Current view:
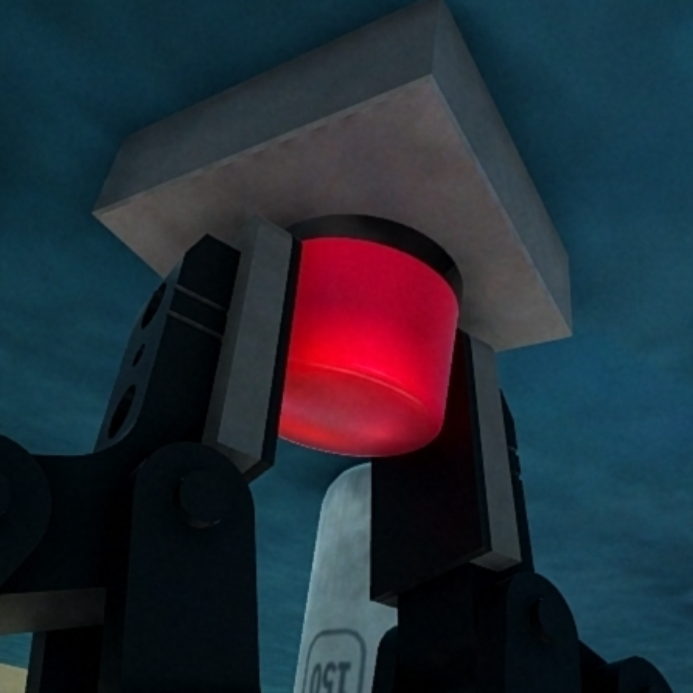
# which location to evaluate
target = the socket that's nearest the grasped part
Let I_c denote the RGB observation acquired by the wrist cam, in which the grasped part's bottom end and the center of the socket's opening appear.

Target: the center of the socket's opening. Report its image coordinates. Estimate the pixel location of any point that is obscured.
(359, 288)
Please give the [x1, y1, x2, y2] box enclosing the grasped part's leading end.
[259, 238, 458, 352]
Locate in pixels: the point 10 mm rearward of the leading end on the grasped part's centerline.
(344, 359)
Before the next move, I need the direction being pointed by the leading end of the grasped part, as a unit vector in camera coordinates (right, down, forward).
[0.18, -0.86, 0.48]
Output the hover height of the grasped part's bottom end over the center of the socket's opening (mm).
4.5
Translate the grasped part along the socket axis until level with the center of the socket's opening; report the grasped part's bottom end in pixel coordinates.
(360, 278)
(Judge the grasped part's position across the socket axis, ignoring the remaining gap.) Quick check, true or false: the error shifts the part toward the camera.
True
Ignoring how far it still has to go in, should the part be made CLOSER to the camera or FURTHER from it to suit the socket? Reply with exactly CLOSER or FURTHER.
FURTHER
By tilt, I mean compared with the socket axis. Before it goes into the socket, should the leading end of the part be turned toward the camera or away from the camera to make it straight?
away
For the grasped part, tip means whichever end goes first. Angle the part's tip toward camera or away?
away
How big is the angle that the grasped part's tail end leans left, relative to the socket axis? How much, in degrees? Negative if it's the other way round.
3
